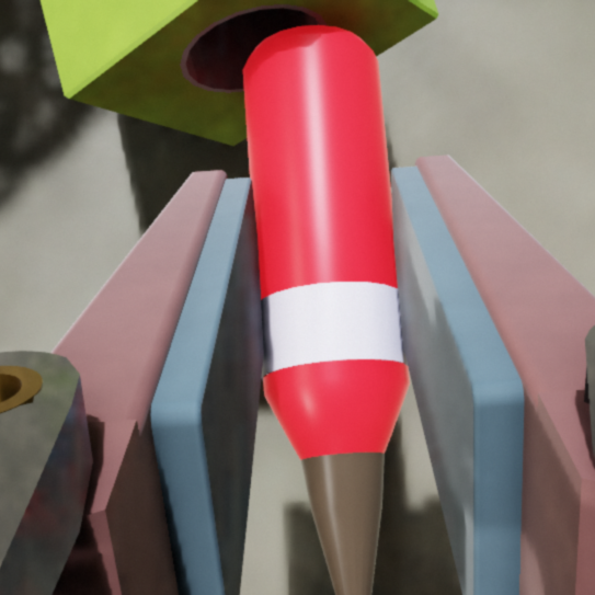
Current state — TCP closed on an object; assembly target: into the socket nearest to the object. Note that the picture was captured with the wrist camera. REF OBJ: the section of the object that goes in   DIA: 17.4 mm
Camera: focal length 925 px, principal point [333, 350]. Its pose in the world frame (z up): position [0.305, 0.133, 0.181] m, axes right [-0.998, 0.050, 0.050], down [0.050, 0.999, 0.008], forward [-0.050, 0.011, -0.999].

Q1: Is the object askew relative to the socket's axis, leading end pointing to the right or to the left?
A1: Right

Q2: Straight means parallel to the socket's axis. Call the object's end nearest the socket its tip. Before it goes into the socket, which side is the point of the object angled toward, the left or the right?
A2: It's angled toward the right.

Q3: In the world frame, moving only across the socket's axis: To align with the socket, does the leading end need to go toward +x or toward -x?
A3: +x

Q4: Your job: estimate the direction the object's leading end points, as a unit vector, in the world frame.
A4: [0.02, -0.98, -0.21]

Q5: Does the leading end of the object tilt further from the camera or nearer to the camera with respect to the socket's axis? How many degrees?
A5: 1° further

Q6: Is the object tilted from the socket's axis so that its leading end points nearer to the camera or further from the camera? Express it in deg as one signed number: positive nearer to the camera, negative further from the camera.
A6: -1

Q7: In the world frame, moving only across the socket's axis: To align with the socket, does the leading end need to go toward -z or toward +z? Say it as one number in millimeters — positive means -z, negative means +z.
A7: -0.2

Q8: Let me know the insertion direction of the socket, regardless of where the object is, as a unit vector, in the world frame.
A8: [0.22, -0.95, -0.21]

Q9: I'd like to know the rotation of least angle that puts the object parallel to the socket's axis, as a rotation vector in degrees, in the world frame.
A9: [0, -2, 11]

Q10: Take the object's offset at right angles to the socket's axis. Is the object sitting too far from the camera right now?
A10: Yes

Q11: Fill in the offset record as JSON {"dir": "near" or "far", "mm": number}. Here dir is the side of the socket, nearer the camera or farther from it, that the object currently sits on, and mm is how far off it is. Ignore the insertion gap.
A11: {"dir": "far", "mm": 0.7}

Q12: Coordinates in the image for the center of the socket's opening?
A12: [255, 51]

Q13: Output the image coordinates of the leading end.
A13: [309, 56]

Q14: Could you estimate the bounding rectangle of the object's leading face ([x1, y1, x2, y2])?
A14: [244, 20, 374, 88]

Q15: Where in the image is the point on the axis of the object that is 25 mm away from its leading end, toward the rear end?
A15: [324, 240]

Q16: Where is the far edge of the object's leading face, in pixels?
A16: [317, 87]

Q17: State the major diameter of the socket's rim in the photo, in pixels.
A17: 140

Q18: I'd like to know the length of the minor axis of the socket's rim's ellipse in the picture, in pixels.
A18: 73

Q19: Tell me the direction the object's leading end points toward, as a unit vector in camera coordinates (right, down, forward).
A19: [-0.08, -0.98, 0.20]

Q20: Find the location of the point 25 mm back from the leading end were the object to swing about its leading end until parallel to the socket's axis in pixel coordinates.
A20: [364, 233]

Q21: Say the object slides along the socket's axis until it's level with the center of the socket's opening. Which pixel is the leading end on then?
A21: [304, 38]
